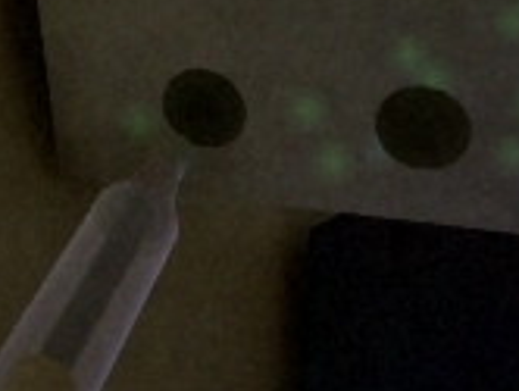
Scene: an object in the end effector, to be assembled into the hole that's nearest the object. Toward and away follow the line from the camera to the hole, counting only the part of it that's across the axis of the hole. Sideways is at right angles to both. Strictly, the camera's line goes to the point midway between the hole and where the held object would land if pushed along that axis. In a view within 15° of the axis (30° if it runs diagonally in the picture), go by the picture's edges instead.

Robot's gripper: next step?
Tilt the object's back end 3° left, pivoting on its leading end. Then slide it straight in.
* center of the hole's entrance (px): (203, 108)
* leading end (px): (175, 150)
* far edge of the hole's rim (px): (182, 138)
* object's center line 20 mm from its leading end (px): (125, 238)
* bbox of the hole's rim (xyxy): [161, 68, 246, 147]
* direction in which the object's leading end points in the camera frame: [0.31, -0.40, 0.86]
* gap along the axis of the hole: 12.9 mm
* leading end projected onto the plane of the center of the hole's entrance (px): (205, 106)
